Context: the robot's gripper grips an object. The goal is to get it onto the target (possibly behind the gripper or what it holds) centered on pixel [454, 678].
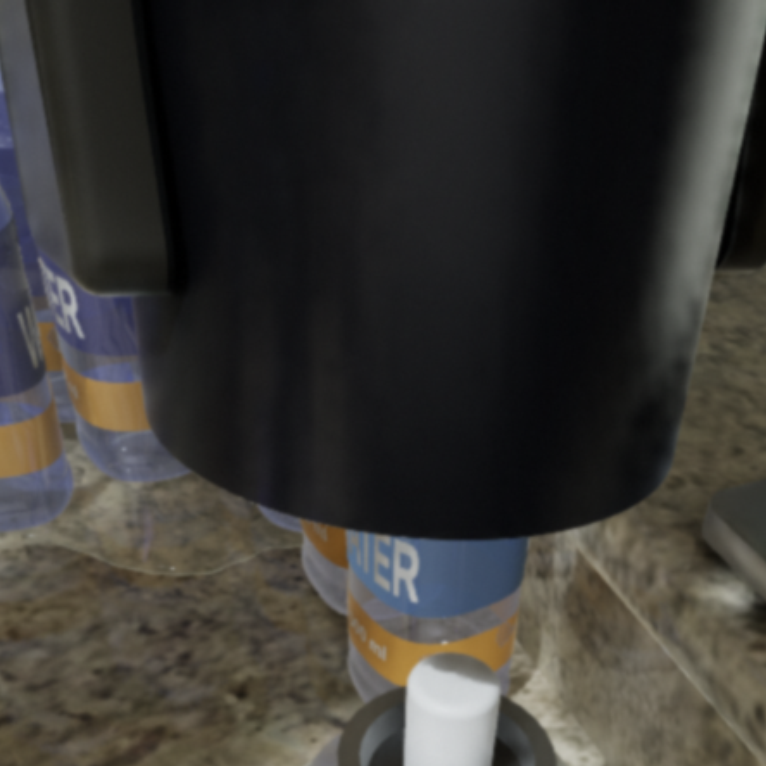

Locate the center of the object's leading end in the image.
[417, 414]

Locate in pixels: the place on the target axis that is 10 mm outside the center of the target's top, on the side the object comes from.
[460, 615]

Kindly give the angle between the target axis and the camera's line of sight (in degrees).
48°

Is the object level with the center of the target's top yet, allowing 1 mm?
no

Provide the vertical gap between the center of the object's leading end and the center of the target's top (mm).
36.5 mm

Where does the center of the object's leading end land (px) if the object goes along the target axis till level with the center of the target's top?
[406, 691]

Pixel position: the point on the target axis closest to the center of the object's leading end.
[478, 404]

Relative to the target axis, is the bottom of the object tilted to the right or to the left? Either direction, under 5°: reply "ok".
ok

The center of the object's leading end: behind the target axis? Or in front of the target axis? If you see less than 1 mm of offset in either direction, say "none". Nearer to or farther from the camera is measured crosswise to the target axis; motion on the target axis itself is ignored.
in front

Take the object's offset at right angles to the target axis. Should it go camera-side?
No.

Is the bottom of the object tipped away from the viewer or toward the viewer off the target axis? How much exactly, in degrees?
toward, 7°

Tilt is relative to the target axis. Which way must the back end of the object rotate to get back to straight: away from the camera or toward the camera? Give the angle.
Toward the camera, 7°

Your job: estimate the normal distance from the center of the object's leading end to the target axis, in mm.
6.7 mm
